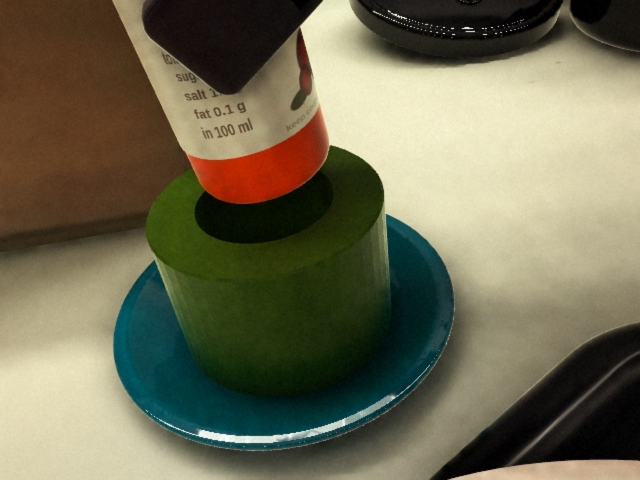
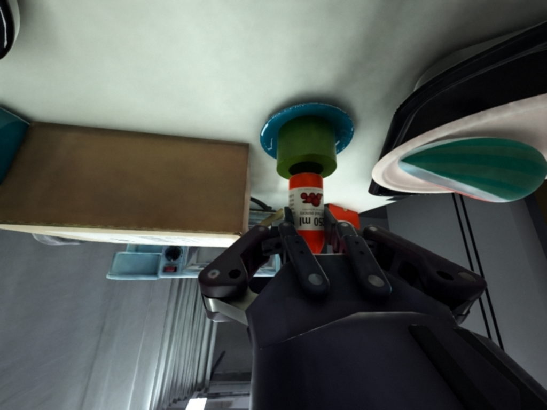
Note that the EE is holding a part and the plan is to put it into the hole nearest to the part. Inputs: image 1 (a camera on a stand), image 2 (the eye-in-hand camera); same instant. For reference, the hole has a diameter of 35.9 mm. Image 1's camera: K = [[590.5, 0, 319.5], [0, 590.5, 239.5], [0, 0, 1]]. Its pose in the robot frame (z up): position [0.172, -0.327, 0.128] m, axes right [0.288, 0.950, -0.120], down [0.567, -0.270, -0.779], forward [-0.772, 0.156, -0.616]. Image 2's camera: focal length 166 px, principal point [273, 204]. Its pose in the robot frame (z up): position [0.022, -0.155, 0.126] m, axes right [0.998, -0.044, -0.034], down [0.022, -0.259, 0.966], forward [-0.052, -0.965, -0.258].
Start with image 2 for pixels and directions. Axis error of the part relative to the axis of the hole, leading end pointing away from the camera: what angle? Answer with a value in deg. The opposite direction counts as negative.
-7

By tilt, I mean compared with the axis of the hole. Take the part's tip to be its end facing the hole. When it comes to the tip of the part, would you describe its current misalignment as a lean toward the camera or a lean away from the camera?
Toward

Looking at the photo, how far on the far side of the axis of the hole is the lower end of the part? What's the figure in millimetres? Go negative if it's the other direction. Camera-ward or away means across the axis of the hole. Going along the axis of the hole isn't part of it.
-2.5

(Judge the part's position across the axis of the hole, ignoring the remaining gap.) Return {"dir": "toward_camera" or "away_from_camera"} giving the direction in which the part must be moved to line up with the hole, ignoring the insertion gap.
{"dir": "away_from_camera"}

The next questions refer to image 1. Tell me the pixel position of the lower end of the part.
[266, 167]

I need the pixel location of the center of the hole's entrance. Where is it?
[264, 199]

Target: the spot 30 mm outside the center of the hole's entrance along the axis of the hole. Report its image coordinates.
[240, 89]

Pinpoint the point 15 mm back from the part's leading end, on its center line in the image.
[247, 114]

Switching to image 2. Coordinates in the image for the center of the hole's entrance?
[305, 170]

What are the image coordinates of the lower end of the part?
[305, 177]

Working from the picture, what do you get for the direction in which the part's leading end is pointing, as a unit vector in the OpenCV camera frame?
[0.02, -0.99, 0.13]

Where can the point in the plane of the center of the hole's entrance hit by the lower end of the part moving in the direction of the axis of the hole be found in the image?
[305, 169]

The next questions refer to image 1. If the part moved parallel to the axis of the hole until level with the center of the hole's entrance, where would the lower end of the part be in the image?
[272, 195]
